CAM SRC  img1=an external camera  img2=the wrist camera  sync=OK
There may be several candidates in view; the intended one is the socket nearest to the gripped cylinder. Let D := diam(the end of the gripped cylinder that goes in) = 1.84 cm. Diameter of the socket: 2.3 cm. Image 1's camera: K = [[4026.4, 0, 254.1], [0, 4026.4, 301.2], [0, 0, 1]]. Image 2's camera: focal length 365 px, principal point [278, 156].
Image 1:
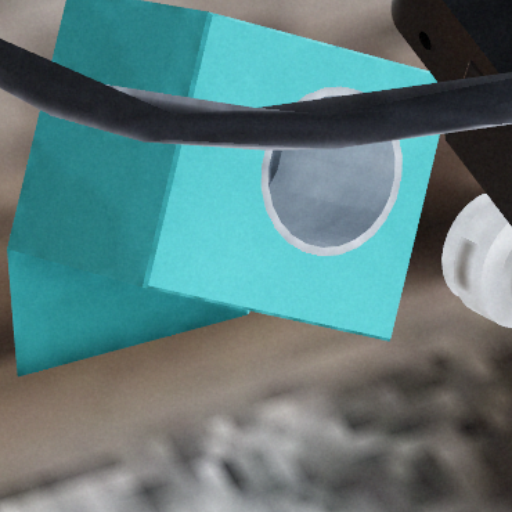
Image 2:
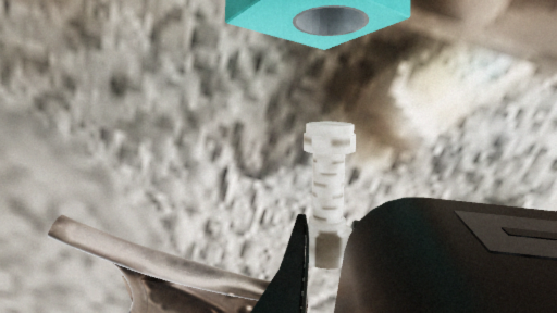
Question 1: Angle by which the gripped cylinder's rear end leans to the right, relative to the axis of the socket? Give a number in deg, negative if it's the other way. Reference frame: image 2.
-1
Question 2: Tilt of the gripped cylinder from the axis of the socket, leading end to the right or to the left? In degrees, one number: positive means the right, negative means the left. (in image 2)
1
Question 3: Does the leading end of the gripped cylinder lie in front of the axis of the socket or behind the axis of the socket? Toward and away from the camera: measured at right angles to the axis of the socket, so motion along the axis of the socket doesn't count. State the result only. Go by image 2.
Behind
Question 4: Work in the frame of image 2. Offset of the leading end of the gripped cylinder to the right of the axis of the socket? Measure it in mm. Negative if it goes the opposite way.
0.6
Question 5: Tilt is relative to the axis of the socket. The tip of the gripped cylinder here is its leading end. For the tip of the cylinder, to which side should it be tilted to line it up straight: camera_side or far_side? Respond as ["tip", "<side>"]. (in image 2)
["tip", "far_side"]
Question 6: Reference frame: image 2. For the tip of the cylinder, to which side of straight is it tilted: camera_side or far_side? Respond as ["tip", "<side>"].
["tip", "camera_side"]
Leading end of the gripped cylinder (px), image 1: [484, 244]
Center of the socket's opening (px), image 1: [332, 171]
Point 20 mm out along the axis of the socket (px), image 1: [409, 188]
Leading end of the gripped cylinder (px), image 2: [329, 122]
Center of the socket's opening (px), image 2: [330, 22]
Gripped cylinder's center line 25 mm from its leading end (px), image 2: [328, 189]
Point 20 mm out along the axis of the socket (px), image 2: [329, 80]
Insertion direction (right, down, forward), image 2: [0.02, -1.00, 0.03]
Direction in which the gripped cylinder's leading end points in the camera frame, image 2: [0.00, -0.98, -0.19]
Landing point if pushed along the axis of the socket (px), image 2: [331, 30]
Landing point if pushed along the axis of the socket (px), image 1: [354, 213]
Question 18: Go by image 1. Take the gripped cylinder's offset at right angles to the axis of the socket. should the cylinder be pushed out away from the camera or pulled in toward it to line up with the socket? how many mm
pulled in toward the camera, 5.7 mm
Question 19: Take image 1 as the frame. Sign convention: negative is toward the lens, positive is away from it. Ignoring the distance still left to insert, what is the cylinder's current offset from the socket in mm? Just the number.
5.7
